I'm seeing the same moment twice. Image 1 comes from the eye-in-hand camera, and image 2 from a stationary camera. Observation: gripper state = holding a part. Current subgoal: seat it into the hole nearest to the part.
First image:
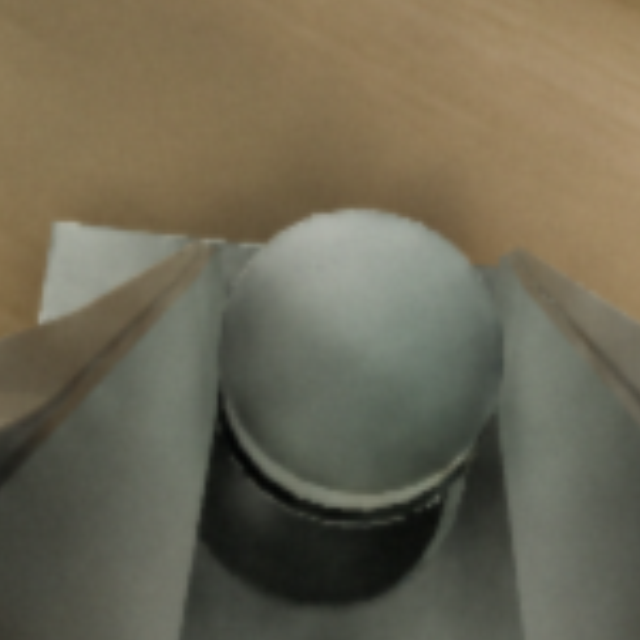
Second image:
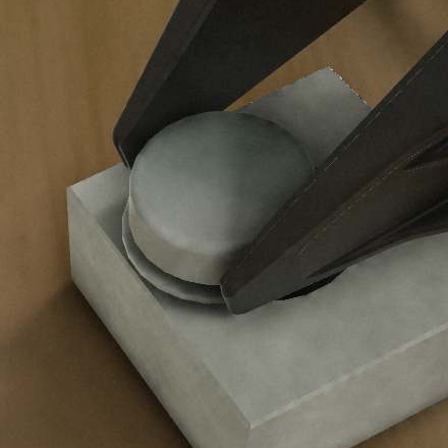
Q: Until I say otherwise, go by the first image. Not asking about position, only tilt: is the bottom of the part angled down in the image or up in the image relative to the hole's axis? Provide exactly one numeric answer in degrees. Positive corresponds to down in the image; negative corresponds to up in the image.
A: 1

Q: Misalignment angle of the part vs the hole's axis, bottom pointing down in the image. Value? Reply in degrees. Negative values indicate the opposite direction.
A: 1

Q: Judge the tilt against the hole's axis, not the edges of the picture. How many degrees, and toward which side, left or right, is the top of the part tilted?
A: 3 degrees, left

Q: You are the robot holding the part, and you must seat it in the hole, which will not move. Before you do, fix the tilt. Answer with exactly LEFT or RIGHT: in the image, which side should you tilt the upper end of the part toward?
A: RIGHT

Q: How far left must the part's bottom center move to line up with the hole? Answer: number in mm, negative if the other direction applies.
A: 2.7

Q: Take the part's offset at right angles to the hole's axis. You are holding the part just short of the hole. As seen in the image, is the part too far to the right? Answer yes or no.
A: Yes

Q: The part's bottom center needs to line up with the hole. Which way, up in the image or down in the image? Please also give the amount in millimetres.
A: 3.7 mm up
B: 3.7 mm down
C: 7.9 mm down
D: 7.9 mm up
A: C

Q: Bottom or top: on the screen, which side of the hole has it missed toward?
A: top
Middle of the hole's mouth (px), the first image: [322, 458]
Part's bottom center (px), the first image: [352, 383]
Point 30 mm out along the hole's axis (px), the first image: [370, 396]
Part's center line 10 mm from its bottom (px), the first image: [361, 357]
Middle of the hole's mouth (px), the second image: [263, 226]
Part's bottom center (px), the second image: [215, 227]
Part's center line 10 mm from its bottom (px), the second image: [220, 191]
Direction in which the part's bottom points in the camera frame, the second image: [0.10, 0.50, 0.86]
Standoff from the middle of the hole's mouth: 2.2 mm
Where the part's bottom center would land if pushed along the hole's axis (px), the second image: [214, 236]
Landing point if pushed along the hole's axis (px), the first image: [349, 387]

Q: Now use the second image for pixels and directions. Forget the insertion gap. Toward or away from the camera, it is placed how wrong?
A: Too much toward the camera

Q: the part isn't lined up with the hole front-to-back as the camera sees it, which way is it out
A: forward, toward the camera
